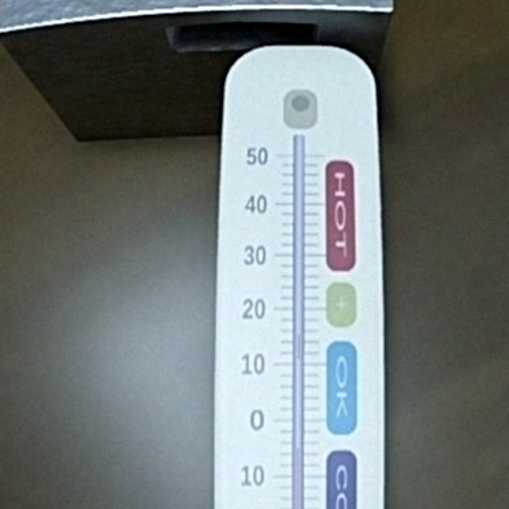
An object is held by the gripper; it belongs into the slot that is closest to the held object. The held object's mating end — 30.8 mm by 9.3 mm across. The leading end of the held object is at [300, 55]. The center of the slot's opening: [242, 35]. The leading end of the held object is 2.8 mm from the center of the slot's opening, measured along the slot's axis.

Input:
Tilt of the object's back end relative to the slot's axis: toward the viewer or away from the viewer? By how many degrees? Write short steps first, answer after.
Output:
If it were straight, the object would be seen about 56° from end-on
It's seen about 56° from end-on
Its back end leans 56 - 56 = 0°
So: 0 degrees
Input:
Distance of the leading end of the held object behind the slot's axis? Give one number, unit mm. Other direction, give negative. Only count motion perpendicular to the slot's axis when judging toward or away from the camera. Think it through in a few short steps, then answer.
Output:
Leading end at [300, 55], slot at [242, 35]
Gap along the axis ≈ 2.8 mm
Pushed straight in, it lands at [300, 44]
Its miss has a component of 7.5 px away from the viewer
Scale that way ≈ 2.58 px/mm
Offset = 7.5 / 2.58 = 2.9 mm
So: 2.9
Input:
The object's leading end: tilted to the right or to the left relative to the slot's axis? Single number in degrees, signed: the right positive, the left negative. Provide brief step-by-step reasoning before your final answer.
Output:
Leading end at [300, 55]
50 mm back along its center line: [299, 279]
If it were straight, that would be at [298, 279]
The difference has a component of 1.3 px to the right
At about 5.28 px/mm, that's 1.3 / 5.28 = 0.2 mm
Its back end leans asin(0.2 / 50) = 0° that way
So: 0
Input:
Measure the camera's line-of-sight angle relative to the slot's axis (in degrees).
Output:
54
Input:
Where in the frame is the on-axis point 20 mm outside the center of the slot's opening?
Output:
[238, 115]
